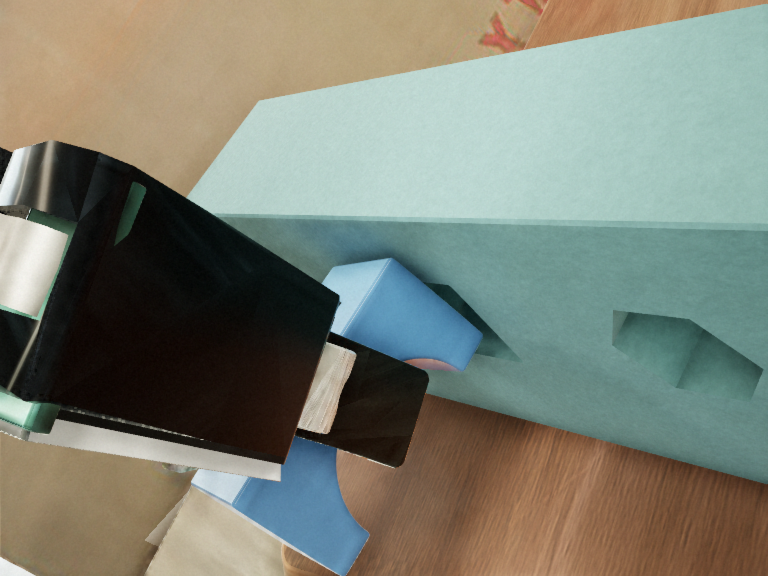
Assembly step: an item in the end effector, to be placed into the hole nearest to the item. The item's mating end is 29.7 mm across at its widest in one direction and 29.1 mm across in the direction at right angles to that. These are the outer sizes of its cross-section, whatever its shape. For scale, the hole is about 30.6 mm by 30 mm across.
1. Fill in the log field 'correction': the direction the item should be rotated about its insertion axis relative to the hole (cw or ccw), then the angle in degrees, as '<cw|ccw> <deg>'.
cw 11

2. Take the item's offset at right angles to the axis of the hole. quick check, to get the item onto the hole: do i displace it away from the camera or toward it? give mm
away from the camera, 2.8 mm

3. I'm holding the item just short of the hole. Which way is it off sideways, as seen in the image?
Left.

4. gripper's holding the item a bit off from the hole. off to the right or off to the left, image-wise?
to the left

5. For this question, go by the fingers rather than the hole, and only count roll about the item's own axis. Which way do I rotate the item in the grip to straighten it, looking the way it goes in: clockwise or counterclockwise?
clockwise
